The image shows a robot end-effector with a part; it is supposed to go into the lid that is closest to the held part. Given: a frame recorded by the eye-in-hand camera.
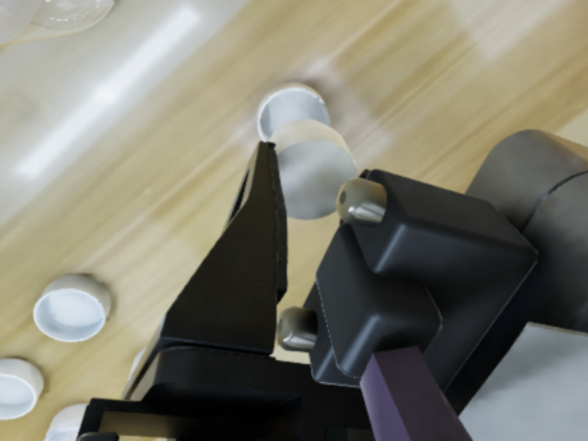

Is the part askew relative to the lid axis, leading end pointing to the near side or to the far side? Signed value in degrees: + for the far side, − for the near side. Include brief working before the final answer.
If it were straight, the part would be seen about 23° from end-on
It's seen about 28° from end-on
Its back end leans 28 - 23 = 5° to the far side, so its leading end points to the near side
Answer: -5
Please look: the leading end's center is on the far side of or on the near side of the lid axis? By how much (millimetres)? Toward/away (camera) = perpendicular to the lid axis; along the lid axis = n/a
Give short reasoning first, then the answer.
Leading end at [302, 151], lid at [294, 123]
Gap along the axis ≈ 27.6 mm
Pushed straight in, it lands at [295, 128]
Its miss has a component of 5.6 px to the far side
Scale that way ≈ 2.04 px/mm
Offset = 5.6 / 2.04 = 2.7 mm
Answer: 2.7 mm to the far side
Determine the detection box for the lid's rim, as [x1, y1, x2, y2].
[260, 90, 327, 154]
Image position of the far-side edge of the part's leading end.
[311, 180]
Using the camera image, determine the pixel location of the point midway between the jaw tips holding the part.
[312, 167]
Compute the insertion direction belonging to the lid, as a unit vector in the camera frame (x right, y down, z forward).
[-0.14, -0.35, 0.93]
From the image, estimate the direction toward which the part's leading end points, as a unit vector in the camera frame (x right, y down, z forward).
[-0.17, -0.42, 0.89]
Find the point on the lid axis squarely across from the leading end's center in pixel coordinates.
[300, 145]
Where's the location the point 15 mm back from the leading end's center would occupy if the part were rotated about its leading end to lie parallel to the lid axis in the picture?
[306, 167]
